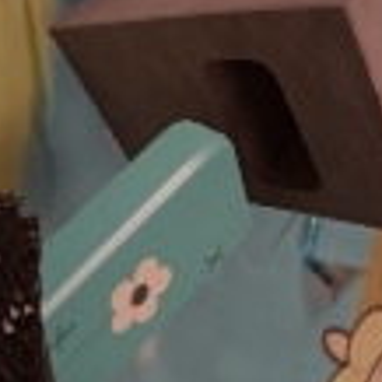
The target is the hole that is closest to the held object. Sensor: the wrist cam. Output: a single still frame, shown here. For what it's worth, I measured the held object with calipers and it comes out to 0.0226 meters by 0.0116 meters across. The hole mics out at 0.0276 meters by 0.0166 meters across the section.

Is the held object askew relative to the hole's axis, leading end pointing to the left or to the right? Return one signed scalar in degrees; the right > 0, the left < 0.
+1.6
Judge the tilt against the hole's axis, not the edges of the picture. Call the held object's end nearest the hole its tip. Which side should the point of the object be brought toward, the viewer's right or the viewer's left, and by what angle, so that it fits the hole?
The viewer's left, 1.6°
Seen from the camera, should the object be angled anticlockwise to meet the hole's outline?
Yes
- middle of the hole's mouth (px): [262, 127]
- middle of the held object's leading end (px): [221, 171]
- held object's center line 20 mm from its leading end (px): [139, 252]
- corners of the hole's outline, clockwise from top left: [195, 60], [268, 59], [327, 195], [257, 183]
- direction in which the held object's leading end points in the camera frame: [0.68, -0.70, 0.23]
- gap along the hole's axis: 11.8 mm
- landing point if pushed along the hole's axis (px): [262, 128]
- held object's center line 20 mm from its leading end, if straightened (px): [143, 253]
